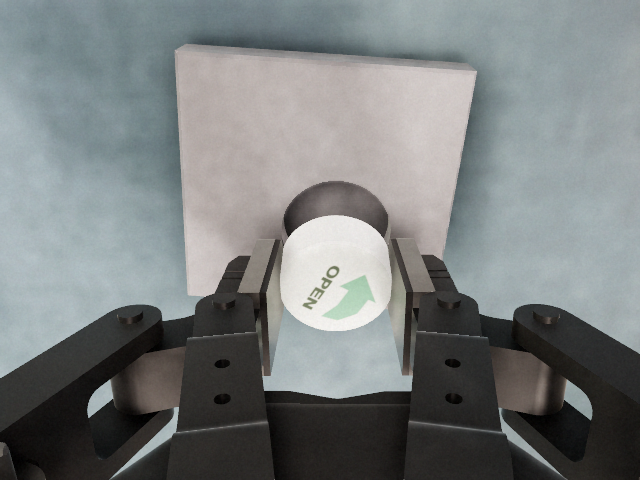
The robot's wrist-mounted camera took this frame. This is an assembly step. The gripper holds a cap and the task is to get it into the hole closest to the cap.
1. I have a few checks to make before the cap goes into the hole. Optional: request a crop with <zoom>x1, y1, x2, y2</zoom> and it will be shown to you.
<zoom>250, 170, 480, 400</zoom>
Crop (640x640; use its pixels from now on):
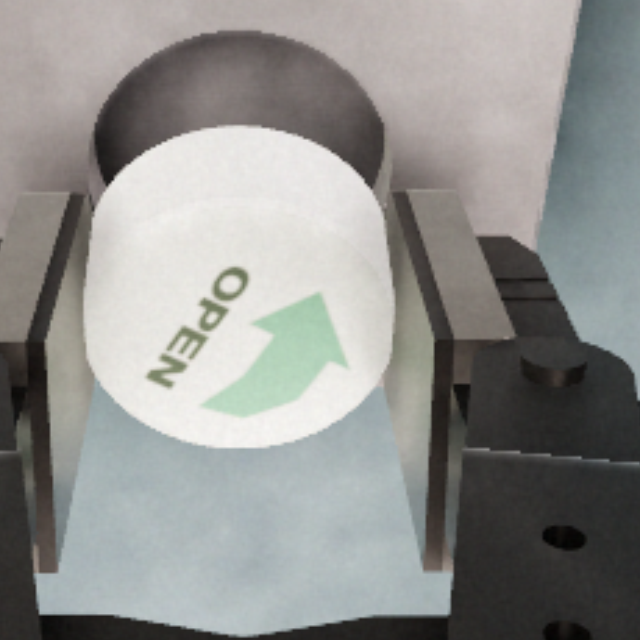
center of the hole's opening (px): (238, 173)
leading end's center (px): (237, 254)
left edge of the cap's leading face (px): (87, 253)
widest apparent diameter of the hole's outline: 303 px
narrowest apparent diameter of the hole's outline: 271 px
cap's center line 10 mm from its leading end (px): (238, 311)
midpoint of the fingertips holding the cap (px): (238, 302)
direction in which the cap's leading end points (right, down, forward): [0.02, -0.56, 0.83]
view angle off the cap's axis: 36 degrees
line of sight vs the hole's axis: 26 degrees
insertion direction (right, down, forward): [0.03, -0.45, 0.89]
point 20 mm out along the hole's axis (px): (237, 263)
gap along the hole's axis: 7.0 mm
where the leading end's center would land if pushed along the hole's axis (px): (238, 223)
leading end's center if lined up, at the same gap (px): (238, 202)
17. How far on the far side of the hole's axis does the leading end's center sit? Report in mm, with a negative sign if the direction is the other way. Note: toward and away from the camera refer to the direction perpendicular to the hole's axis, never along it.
6.2
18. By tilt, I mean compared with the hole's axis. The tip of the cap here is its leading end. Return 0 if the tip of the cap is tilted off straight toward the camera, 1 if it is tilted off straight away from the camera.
0
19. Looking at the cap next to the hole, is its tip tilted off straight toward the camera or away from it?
Its tip is tilted off toward the camera.
